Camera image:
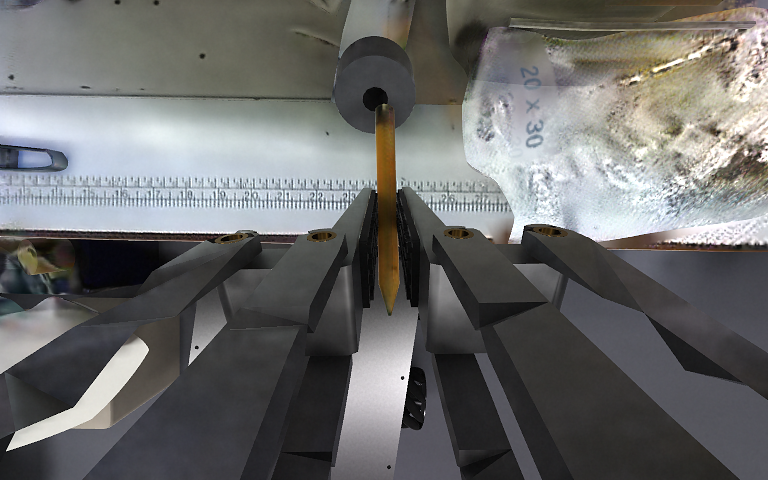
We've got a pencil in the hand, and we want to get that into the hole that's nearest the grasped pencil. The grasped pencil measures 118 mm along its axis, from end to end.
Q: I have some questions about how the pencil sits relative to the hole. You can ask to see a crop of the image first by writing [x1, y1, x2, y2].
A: [310, 60, 430, 180]
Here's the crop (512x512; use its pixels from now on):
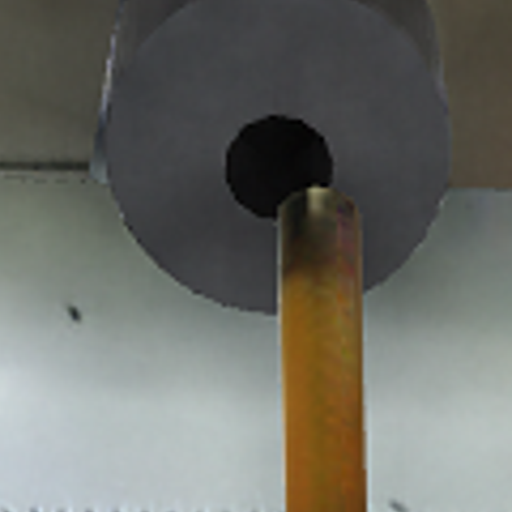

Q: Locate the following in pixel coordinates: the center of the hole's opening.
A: (279, 170)

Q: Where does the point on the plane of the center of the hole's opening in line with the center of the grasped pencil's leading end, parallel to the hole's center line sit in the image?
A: (316, 173)

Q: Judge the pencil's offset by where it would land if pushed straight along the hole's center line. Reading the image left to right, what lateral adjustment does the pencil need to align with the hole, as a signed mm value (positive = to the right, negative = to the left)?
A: -5.4 mm

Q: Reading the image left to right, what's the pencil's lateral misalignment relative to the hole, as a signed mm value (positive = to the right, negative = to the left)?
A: +5.4 mm

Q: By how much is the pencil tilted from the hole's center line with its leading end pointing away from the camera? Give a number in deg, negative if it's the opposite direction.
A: -16

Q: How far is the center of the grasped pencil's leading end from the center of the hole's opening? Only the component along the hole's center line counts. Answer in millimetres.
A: 8.7 mm

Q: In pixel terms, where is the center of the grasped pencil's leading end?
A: (318, 210)

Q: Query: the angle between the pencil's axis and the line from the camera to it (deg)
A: 49°

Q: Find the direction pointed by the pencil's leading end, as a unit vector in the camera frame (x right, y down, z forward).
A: [-0.02, -0.97, 0.23]
